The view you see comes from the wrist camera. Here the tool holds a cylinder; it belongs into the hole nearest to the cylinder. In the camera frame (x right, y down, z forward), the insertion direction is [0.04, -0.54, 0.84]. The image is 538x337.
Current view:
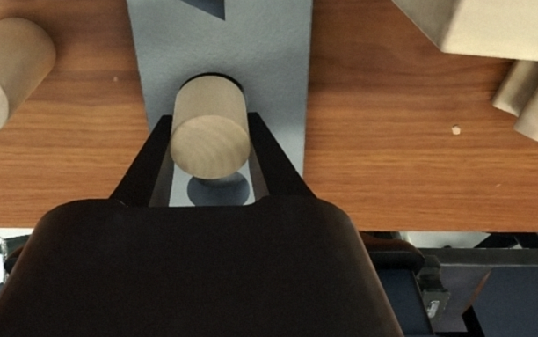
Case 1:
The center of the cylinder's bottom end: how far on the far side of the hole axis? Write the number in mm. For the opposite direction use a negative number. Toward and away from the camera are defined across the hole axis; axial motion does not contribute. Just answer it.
-2.5

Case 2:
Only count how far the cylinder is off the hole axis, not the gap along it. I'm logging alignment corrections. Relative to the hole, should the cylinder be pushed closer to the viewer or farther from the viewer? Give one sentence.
It should be pushed farther from the viewer.

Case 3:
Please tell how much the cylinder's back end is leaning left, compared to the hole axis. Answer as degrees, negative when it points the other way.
-0.8
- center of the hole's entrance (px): (211, 104)
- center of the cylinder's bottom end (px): (210, 105)
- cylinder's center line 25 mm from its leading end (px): (210, 142)
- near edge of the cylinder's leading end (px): (210, 74)
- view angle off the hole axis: 32.8 degrees
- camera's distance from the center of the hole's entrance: 18.8 cm
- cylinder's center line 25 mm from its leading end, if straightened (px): (209, 142)
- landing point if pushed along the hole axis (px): (210, 98)
